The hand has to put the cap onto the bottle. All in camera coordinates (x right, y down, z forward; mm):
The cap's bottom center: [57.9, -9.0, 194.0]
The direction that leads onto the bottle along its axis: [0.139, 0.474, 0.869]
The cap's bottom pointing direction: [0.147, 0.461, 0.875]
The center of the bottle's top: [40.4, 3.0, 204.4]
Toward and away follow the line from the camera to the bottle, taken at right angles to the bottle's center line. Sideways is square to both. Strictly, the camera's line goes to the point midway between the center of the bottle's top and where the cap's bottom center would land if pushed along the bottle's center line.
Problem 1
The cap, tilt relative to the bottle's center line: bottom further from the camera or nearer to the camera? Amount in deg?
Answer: 1° further
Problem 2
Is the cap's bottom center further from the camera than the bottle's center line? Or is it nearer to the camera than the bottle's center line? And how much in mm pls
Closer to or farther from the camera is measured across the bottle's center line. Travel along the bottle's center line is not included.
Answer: 10.0 mm further
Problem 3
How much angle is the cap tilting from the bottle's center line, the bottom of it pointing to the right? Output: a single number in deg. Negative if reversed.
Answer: 0
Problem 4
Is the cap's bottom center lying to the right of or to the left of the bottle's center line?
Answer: Right
